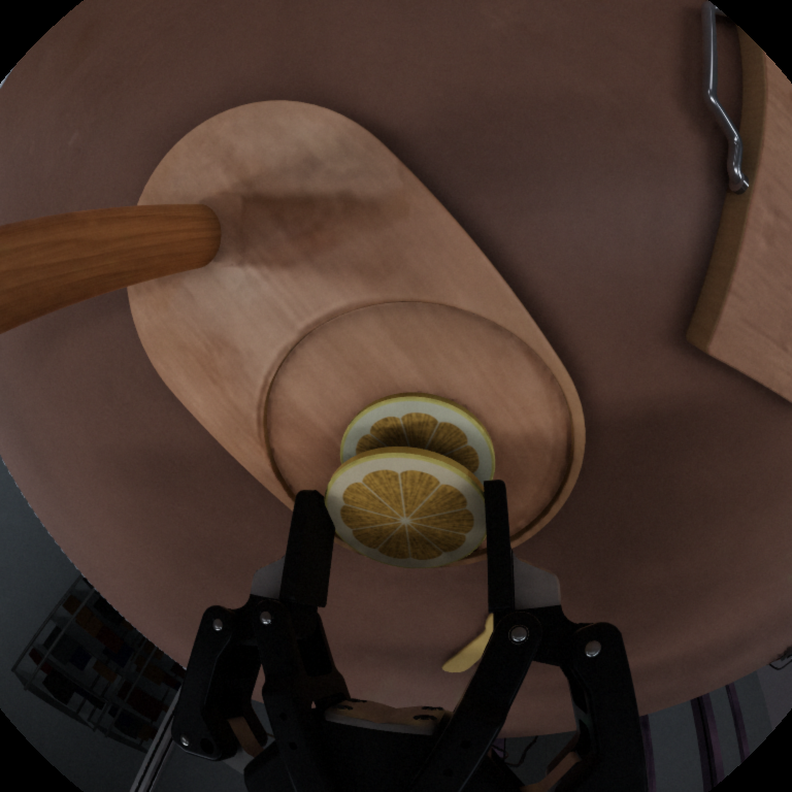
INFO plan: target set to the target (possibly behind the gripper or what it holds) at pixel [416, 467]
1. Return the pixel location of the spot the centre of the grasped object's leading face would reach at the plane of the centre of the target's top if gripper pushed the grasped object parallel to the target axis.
(412, 485)
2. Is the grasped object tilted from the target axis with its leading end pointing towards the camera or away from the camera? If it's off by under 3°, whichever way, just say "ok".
ok
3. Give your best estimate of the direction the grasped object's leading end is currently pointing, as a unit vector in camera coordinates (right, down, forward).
[0.16, -0.46, 0.88]
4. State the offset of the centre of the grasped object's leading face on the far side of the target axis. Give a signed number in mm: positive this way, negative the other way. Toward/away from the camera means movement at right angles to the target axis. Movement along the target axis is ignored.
8.9
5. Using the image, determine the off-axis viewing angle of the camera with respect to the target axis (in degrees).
39°
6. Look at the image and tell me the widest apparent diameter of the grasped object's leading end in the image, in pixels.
165 px
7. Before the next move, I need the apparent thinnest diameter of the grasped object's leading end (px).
113 px
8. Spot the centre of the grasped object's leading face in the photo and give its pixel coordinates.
(407, 512)
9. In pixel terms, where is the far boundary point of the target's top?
(405, 520)
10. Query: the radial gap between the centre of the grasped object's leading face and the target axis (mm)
8.9 mm
